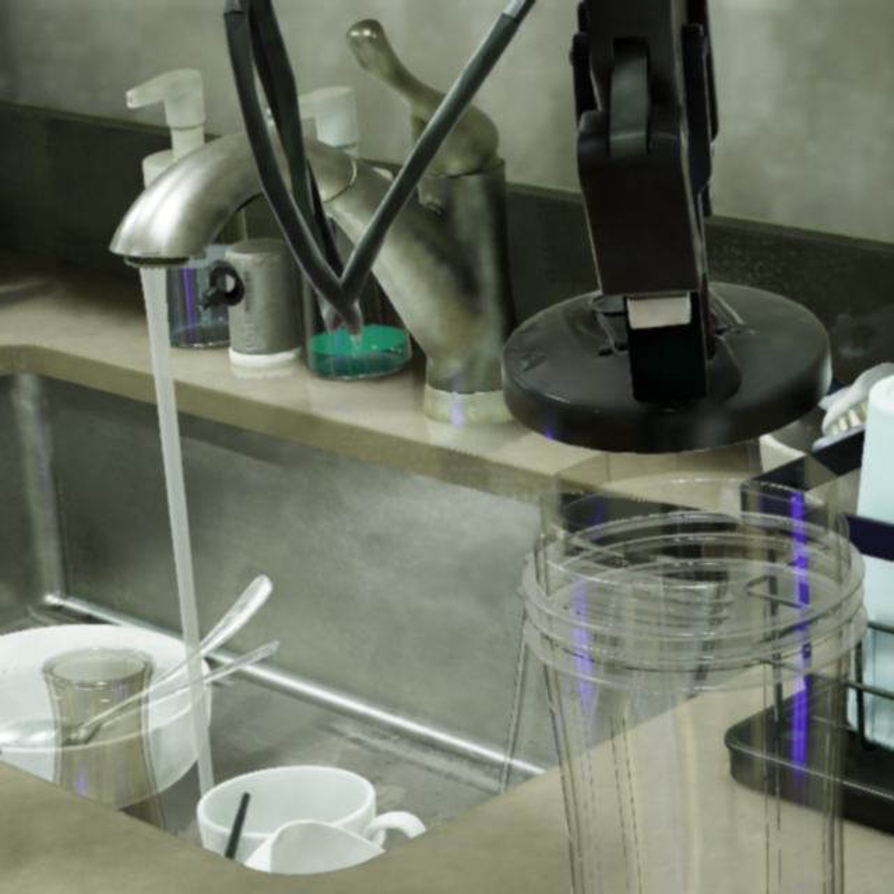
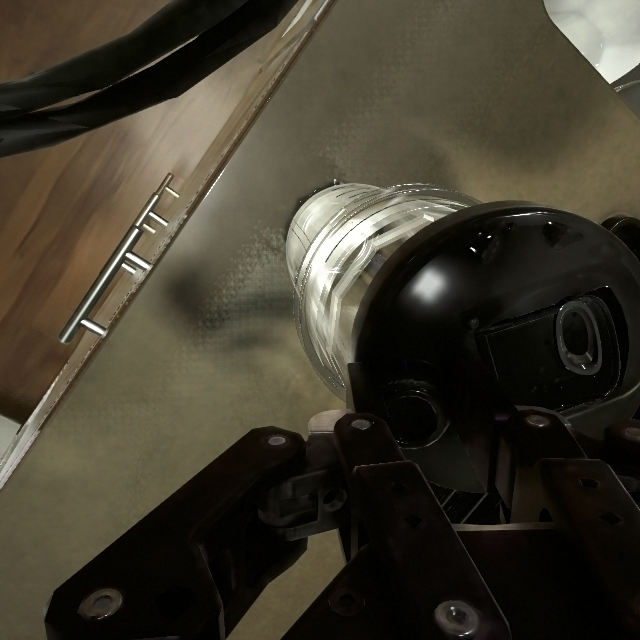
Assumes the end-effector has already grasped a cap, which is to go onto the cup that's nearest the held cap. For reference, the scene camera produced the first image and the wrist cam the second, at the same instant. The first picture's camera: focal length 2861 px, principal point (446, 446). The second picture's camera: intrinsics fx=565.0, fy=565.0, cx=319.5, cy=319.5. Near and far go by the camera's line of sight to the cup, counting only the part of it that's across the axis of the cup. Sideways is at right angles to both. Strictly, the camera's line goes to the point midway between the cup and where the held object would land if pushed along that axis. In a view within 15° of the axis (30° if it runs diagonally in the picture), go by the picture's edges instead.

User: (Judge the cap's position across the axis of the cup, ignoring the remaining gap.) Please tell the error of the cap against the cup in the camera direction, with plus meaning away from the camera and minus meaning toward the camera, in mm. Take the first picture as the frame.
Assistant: +5 mm
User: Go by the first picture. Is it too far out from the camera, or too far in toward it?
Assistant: Too far out from the camera, 5 mm.
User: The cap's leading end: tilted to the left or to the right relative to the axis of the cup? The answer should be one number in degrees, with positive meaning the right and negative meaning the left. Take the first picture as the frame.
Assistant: 0
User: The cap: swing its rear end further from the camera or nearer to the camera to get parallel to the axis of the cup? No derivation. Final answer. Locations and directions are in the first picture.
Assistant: Further
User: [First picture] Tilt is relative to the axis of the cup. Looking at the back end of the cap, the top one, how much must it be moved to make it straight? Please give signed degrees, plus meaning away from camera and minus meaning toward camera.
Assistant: +7°
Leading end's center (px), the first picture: (666, 383)
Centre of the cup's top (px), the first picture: (688, 487)
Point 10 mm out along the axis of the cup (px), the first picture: (686, 455)
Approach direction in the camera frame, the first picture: [0.07, 0.95, 0.32]
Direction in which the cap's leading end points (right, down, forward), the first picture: [0.09, 0.90, 0.43]
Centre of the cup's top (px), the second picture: (443, 332)
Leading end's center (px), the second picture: (495, 348)
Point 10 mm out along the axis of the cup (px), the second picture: (454, 342)
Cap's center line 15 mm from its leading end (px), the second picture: (512, 367)
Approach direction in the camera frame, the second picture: [-0.19, -0.32, 0.93]
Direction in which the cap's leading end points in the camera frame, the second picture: [-0.07, -0.33, 0.94]
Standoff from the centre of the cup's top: 31 mm
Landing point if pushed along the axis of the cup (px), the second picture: (456, 318)
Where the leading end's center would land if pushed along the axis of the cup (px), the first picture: (671, 482)
